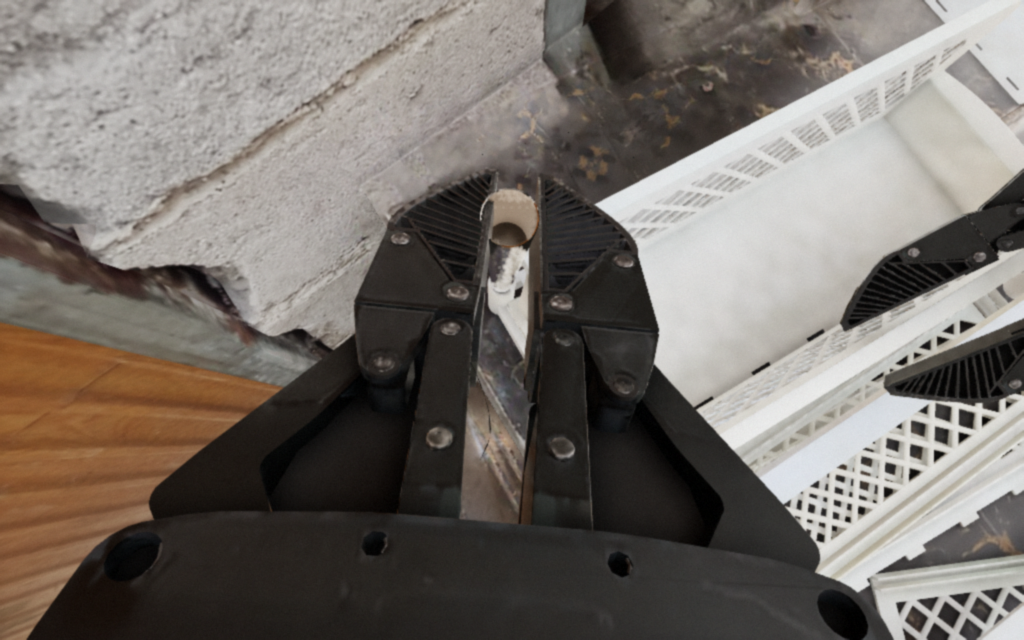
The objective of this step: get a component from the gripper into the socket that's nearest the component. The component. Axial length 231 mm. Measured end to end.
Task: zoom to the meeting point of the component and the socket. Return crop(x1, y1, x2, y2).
crop(460, 220, 560, 320)
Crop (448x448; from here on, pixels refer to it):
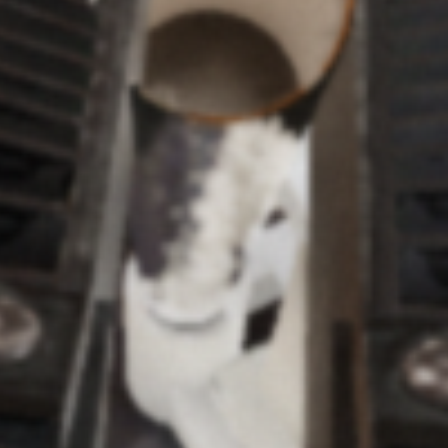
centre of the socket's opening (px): (186, 284)
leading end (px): (187, 274)
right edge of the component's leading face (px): (236, 277)
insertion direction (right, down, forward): [-0.04, 0.24, 0.97]
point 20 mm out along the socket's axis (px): (188, 243)
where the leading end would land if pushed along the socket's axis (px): (187, 281)
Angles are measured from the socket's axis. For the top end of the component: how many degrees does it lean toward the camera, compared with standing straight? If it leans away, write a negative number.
+14°
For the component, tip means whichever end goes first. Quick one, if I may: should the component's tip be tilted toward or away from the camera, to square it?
Toward
